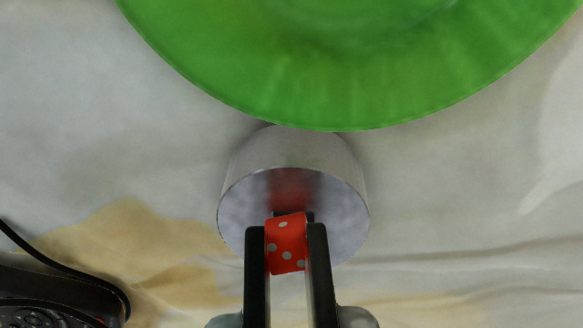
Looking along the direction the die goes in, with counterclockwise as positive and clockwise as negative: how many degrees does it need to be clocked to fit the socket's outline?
-14°
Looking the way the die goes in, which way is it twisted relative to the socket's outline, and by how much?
Counterclockwise, 14°
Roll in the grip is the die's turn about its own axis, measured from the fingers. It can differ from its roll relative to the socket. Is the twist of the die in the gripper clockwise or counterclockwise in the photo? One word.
counterclockwise
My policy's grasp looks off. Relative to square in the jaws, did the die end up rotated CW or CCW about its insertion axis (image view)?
CCW
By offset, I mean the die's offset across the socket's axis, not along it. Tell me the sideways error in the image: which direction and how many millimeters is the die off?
Left, 1.0 mm
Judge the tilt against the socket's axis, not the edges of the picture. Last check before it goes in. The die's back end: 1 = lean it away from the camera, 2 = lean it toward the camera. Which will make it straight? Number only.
1
